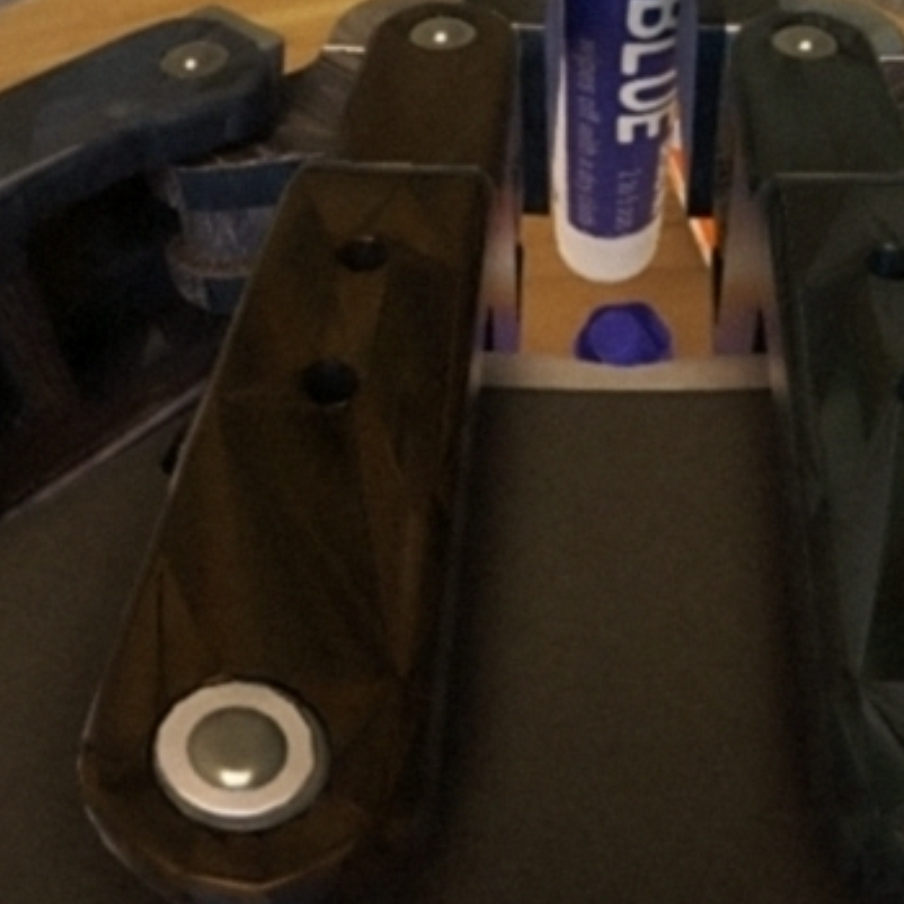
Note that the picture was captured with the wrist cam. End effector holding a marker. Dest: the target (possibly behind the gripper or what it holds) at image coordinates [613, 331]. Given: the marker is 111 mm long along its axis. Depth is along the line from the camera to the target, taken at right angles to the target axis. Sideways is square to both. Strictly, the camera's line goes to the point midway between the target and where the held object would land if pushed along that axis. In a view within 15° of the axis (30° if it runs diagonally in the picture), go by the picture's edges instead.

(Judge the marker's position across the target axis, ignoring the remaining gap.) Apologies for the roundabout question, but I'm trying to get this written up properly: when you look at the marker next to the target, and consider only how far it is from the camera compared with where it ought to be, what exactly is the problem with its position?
It's too far from the camera
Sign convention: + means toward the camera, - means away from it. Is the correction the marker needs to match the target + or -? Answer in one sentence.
The correction is +.
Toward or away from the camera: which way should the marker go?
Toward the camera
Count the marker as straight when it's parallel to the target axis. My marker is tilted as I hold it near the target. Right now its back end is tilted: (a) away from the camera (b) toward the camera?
b
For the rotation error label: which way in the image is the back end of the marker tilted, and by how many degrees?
Right, 13°
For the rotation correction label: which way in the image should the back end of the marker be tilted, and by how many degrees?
Left, 13°
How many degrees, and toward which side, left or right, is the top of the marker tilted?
13 degrees, right
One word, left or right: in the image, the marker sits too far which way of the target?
right
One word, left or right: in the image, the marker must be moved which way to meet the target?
left
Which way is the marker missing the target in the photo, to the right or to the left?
It's missing it to the right.
